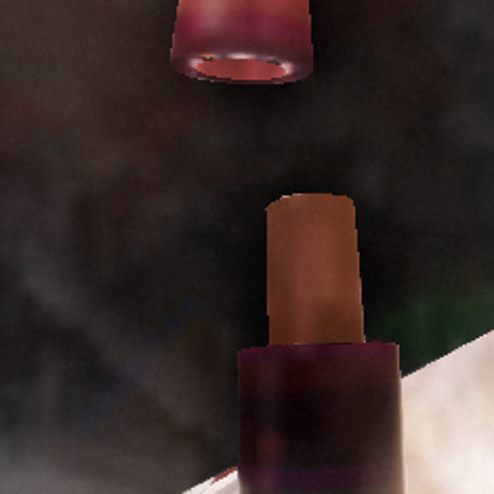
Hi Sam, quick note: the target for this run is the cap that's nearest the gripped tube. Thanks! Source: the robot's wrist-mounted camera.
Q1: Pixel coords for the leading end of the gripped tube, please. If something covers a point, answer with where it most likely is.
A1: (309, 202)
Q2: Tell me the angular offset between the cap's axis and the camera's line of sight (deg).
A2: 76
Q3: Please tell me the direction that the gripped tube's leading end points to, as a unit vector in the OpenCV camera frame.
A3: [-0.05, -1.00, -0.07]
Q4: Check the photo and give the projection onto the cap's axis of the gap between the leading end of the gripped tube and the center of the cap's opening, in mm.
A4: 18.0
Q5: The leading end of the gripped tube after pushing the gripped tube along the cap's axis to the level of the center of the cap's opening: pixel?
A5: (315, 71)
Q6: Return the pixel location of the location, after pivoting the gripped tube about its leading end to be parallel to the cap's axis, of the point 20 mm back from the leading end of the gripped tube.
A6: (301, 351)
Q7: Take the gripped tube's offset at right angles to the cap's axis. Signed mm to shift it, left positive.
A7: 9.9 mm
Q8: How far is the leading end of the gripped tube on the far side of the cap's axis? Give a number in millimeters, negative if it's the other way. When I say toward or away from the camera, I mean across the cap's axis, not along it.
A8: -1.1
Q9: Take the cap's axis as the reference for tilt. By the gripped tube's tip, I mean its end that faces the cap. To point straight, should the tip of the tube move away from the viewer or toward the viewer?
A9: toward
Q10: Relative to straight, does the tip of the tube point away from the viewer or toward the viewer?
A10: away
